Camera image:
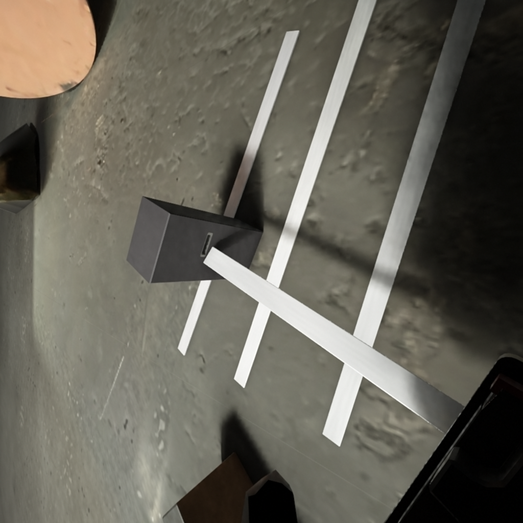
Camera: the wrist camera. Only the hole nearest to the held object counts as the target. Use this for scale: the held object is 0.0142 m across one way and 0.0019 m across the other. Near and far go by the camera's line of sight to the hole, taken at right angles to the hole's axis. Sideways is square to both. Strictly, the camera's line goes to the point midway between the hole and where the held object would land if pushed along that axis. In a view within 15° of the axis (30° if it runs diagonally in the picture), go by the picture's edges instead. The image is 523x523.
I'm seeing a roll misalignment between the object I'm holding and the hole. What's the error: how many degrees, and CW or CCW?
16.2° CW
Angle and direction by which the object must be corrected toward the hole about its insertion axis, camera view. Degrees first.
16.2° counterclockwise
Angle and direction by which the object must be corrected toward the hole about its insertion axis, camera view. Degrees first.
16.2° counterclockwise
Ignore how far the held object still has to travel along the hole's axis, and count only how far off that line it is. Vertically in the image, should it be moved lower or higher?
Higher
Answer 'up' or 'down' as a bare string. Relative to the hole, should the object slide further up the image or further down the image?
up
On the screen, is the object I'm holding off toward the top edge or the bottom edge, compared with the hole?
bottom
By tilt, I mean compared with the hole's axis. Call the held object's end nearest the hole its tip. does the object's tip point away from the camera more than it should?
no
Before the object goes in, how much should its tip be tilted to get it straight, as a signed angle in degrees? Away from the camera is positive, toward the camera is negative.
+1.6°
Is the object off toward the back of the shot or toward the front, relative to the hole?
Toward the back
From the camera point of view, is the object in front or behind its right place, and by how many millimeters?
Behind, 5.7 mm
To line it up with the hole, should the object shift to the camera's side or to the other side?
the camera's side
